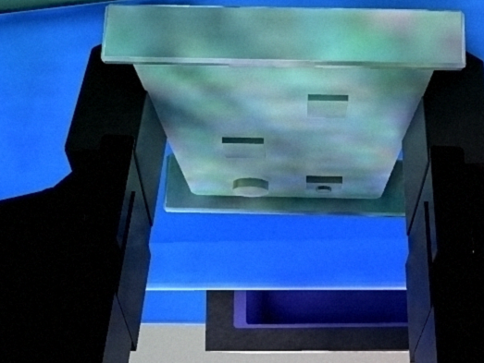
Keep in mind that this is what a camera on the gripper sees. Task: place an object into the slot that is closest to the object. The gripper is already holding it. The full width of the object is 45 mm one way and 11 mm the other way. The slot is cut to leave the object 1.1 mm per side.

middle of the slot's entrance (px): (344, 293)
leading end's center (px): (286, 186)
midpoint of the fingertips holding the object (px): (285, 85)
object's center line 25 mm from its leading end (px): (285, 143)
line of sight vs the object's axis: 16°
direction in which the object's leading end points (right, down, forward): [0.01, 0.27, 0.96]
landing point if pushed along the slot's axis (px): (334, 222)
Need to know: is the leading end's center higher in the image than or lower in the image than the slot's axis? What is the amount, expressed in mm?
16.6 mm higher
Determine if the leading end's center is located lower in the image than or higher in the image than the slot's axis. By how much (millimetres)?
16.6 mm higher
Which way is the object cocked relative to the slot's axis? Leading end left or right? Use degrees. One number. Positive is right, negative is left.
-16
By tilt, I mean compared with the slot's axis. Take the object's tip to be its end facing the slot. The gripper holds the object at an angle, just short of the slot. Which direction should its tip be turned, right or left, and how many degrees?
Right, 16 degrees
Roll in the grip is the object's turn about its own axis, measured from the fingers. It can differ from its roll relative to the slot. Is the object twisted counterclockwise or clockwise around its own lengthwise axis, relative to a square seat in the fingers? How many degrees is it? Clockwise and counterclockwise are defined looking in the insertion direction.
1° counterclockwise
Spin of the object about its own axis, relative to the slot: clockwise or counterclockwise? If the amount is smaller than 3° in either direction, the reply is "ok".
ok
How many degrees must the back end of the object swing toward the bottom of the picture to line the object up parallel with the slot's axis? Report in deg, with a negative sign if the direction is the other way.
3
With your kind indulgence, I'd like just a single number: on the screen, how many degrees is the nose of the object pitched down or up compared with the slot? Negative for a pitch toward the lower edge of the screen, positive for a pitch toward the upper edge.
-3°
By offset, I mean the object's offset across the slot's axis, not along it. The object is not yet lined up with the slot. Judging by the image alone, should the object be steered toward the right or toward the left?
Toward the right
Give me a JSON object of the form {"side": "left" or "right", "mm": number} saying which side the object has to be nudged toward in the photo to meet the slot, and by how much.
{"side": "right", "mm": 2.1}
